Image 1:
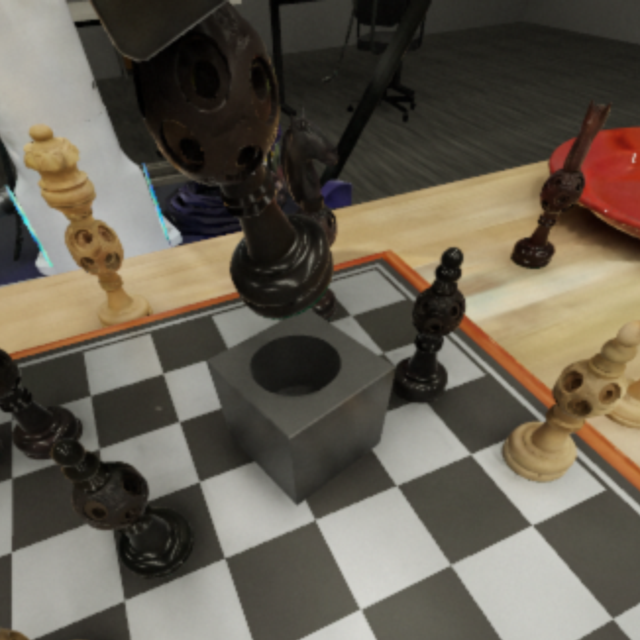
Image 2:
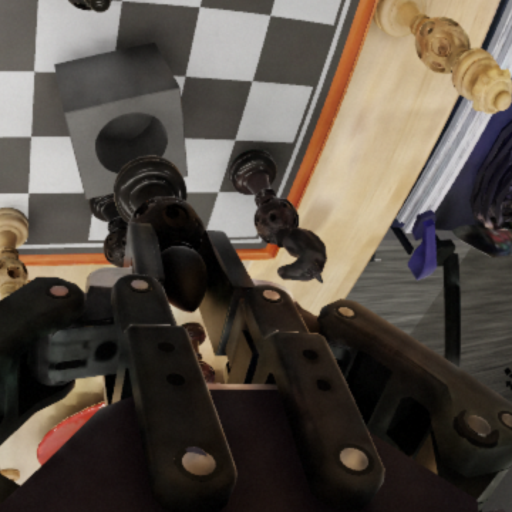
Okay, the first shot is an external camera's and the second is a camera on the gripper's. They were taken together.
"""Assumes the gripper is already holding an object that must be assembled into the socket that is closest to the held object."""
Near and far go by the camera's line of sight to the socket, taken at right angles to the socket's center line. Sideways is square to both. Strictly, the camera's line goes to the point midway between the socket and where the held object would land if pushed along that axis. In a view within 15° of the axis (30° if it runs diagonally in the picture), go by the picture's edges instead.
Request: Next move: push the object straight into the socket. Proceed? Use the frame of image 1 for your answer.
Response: Not yet. Tilt the object's rear end 15° to the right and 14° further from the camera, pivoting on its leading end. Then slide it straight in.
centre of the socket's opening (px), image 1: (295, 363)
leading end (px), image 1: (287, 281)
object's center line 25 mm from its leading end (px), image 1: (254, 202)
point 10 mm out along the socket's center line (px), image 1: (293, 341)
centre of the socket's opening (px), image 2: (132, 144)
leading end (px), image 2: (147, 188)
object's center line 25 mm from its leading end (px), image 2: (156, 212)
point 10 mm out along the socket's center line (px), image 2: (136, 157)
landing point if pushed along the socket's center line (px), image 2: (132, 143)
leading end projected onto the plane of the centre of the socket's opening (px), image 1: (294, 363)
